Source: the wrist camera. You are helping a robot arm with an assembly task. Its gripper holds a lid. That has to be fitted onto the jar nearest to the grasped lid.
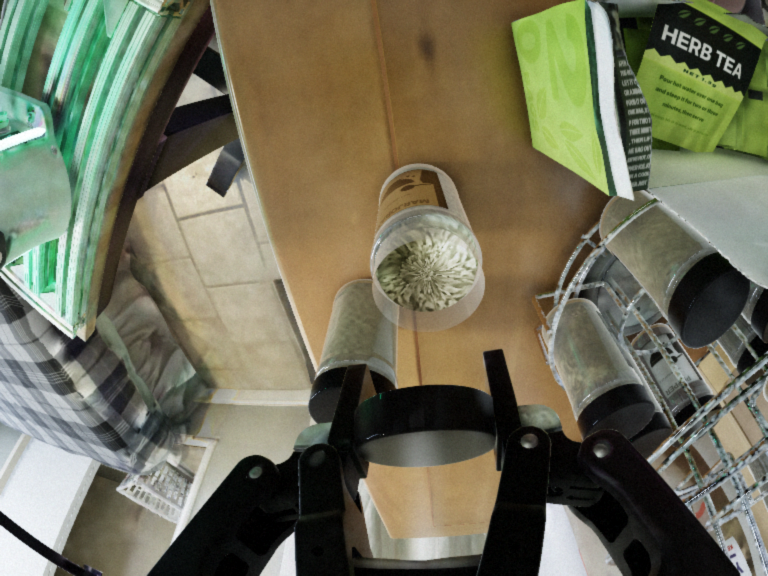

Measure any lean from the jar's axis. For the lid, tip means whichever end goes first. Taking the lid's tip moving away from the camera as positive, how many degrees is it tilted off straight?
-14°
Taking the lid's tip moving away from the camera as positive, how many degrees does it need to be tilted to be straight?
14°
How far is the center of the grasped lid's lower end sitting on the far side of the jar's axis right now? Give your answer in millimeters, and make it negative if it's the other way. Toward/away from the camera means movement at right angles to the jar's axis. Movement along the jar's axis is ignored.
22.5
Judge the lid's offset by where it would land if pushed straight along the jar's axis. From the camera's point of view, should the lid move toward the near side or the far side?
Toward the near side.
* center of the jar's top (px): (427, 273)
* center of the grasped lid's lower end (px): (425, 414)
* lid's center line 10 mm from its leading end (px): (427, 444)
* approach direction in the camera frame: [0.04, -0.57, 0.82]
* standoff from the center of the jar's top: 46.8 mm
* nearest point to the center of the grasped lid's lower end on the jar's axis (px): (436, 366)
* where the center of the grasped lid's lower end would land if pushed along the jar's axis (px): (420, 320)
